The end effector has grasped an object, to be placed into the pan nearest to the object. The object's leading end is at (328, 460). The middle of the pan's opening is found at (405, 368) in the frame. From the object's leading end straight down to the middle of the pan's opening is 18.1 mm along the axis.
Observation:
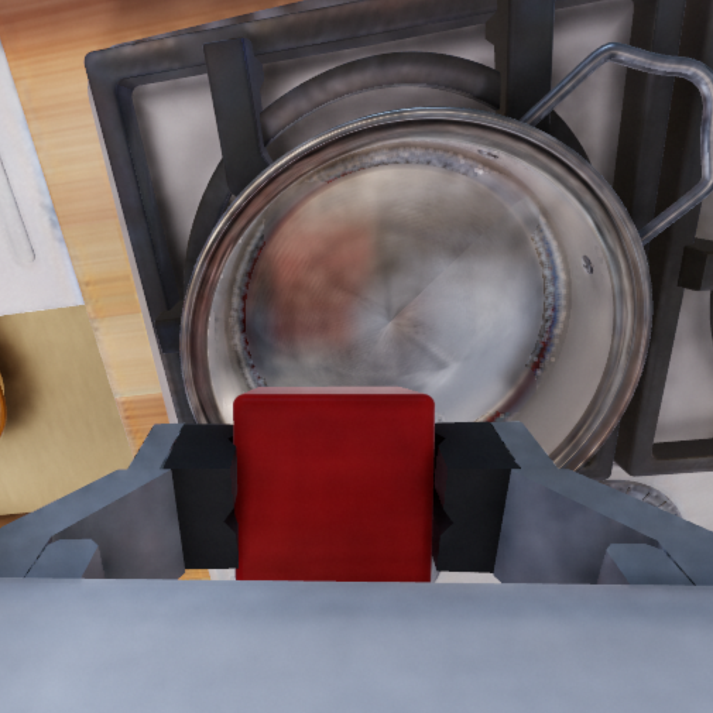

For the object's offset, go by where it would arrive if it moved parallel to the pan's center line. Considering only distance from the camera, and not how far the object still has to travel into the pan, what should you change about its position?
Move it closer to the camera
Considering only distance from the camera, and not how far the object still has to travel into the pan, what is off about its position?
It is too far from the camera
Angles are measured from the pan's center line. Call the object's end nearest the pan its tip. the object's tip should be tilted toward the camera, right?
yes
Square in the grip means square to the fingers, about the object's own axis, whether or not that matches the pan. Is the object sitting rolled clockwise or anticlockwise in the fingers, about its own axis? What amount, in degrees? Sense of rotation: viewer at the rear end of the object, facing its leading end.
0.5° clockwise
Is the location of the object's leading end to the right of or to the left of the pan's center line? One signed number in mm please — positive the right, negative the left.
-18.9
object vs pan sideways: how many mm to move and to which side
18.9 mm, right
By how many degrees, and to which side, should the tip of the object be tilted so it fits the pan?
4.5° to the right
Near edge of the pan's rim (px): (373, 124)
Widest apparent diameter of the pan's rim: 465 px
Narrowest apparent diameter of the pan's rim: 411 px
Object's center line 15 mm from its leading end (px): (330, 476)
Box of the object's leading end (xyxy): [253, 386, 405, 534]
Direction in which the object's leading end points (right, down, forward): [0.06, -0.09, 0.99]
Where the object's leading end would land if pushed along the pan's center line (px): (326, 417)
